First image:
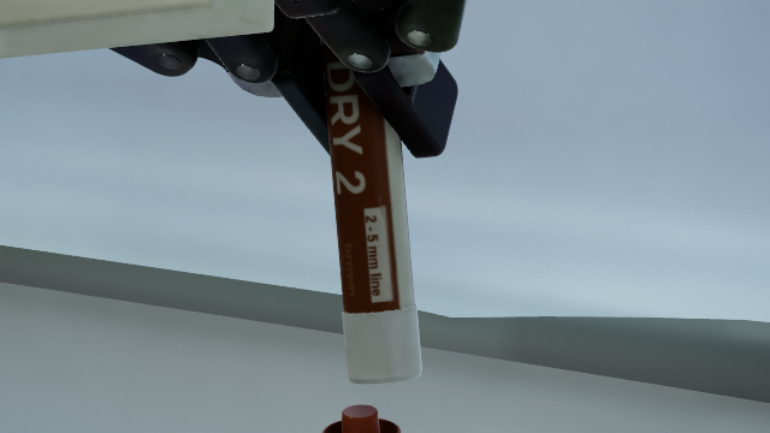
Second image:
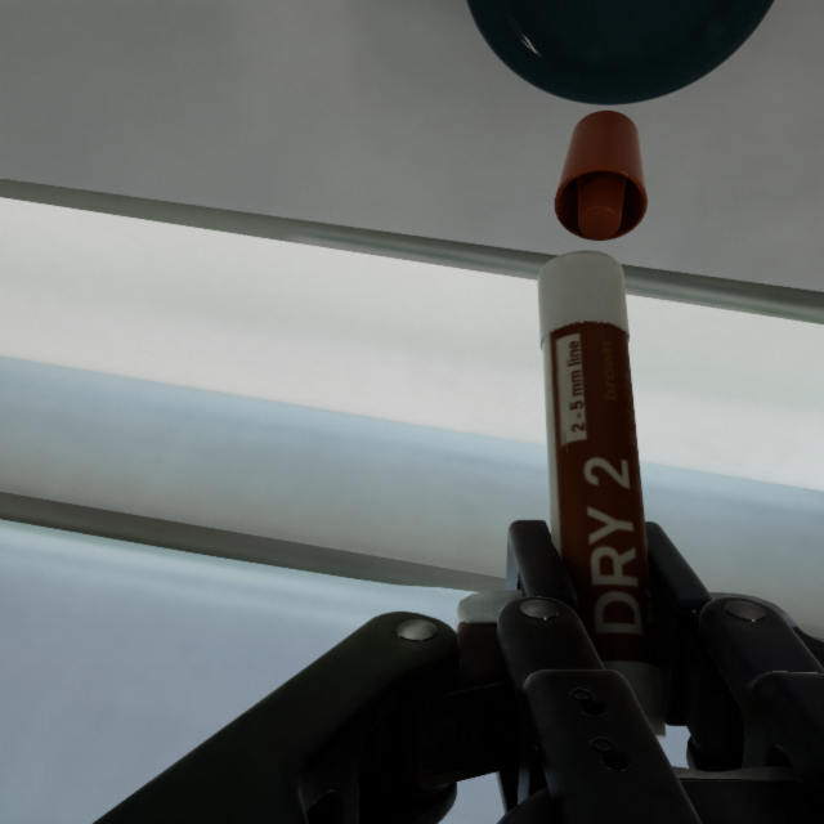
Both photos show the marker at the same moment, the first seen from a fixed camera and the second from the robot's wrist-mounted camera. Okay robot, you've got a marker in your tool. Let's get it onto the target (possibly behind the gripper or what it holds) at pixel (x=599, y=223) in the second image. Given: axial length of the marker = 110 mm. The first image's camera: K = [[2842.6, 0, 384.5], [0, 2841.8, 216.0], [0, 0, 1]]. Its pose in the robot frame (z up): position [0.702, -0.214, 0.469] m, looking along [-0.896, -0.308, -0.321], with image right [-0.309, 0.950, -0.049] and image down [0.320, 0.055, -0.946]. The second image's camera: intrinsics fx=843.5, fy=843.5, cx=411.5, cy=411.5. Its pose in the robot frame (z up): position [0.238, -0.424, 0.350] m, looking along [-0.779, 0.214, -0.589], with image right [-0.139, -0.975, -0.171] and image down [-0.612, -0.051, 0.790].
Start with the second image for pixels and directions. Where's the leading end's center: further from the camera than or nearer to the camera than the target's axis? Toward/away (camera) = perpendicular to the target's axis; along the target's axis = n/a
Further
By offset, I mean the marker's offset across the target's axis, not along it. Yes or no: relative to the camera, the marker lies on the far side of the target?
Yes
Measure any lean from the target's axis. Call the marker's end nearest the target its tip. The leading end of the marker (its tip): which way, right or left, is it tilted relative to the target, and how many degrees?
Left, 7°
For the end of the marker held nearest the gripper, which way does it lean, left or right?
right
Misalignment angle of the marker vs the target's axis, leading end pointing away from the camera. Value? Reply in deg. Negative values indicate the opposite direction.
-13
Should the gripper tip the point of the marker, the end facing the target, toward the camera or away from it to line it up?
Away from it
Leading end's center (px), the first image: (385, 378)
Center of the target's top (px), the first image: (359, 411)
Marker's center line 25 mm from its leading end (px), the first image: (375, 273)
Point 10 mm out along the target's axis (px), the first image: (357, 371)
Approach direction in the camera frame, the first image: [0.05, 0.95, 0.32]
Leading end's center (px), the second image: (579, 273)
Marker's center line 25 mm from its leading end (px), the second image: (587, 380)
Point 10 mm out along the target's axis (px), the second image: (597, 257)
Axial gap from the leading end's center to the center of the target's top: 4.7 mm
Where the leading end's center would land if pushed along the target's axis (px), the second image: (580, 258)
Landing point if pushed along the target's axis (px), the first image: (386, 397)
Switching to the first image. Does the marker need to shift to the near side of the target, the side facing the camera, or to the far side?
near
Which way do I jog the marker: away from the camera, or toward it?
toward
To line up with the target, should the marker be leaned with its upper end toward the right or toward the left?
Its upper end should be leaned toward the right.
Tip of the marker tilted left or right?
Right
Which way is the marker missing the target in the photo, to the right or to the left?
It's missing it to the right.
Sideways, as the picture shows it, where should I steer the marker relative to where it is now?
Further left
